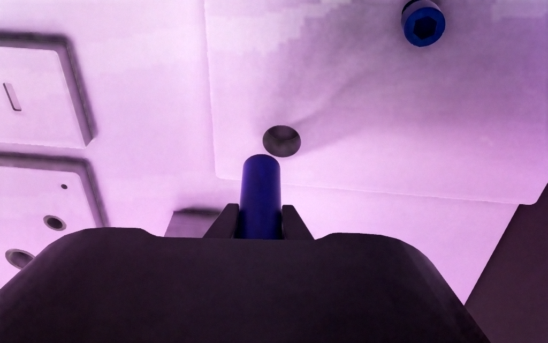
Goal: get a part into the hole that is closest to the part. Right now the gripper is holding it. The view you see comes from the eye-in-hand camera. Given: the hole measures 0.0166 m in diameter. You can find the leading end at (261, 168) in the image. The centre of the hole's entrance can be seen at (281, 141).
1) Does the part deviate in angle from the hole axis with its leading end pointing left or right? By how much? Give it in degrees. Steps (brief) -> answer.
Leading end at (261, 168)
30 mm back along its center line: (259, 218)
If it were straight, that would be at (252, 217)
The difference has a component of 6.7 px right
At about 2.69 px/mm, that's 6.7 / 2.69 = 2.5 mm
Its rear end leans asin(2.5 / 30) = 5° that way, so its leading end points left
Final answer: left, 5°
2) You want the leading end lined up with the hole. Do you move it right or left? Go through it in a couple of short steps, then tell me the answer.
Leading end at (261, 168), hole at (281, 141)
Gap along the axis ≈ 11.8 mm
Pushed straight in, it lands at (264, 152)
Its miss has a component of 15.3 px left
Scale that way ≈ 2.25 px/mm
Offset = 15.3 / 2.25 = 6.8 mm
Final answer: right
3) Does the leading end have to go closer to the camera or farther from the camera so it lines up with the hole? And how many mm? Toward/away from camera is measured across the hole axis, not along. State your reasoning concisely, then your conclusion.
Leading end at (261, 168), hole at (281, 141)
Gap along the axis ≈ 11.8 mm
Pushed straight in, it lands at (264, 152)
Its miss has a component of 13.3 px farther from the camera
Scale that way ≈ 1.84 px/mm
Offset = 13.3 / 1.84 = 7.2 mm
Final answer: closer, 7.2 mm
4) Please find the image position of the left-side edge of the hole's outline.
(262, 138)
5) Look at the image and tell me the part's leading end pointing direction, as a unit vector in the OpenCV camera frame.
[0.01, -0.62, 0.79]
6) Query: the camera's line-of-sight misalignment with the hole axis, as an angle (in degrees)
34°
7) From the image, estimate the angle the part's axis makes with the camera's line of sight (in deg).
38°
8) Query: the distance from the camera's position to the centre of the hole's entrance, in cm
18.4 cm
